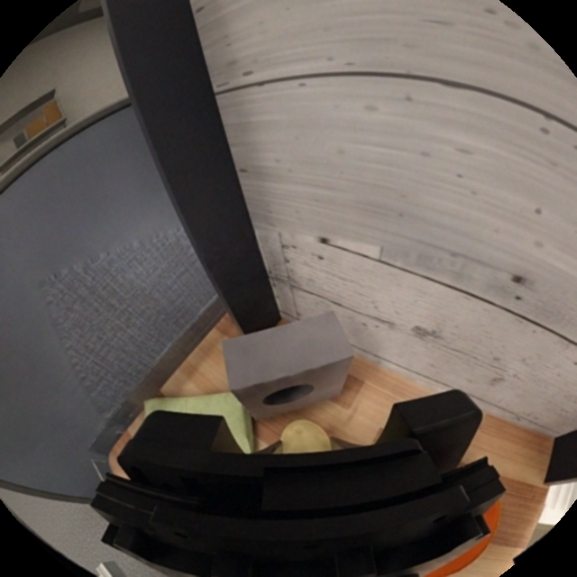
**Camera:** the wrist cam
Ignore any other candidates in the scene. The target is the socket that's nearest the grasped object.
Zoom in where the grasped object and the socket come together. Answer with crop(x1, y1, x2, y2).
crop(230, 370, 340, 480)
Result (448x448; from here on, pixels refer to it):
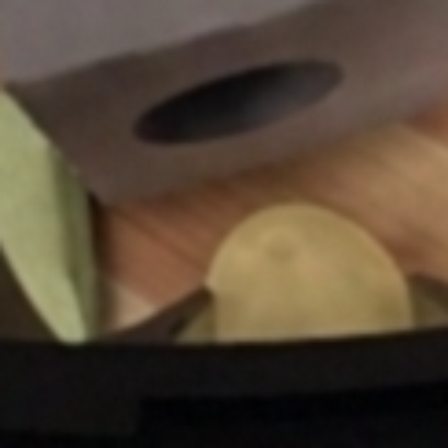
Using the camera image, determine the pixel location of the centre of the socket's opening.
(239, 106)
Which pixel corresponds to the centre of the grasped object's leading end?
(270, 207)
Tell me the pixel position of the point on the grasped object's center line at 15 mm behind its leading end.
(298, 293)
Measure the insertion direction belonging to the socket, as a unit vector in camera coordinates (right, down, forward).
[-0.28, -0.70, 0.66]
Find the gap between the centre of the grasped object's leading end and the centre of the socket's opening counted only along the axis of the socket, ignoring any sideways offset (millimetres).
18
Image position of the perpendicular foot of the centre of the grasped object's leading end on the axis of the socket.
(270, 203)
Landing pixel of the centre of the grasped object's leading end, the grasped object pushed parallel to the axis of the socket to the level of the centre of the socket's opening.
(239, 111)
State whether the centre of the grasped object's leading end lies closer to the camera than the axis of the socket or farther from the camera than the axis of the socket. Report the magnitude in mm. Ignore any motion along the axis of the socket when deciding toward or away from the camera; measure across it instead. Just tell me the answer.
3 mm farther
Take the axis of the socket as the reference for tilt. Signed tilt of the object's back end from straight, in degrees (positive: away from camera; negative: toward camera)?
+6.4°
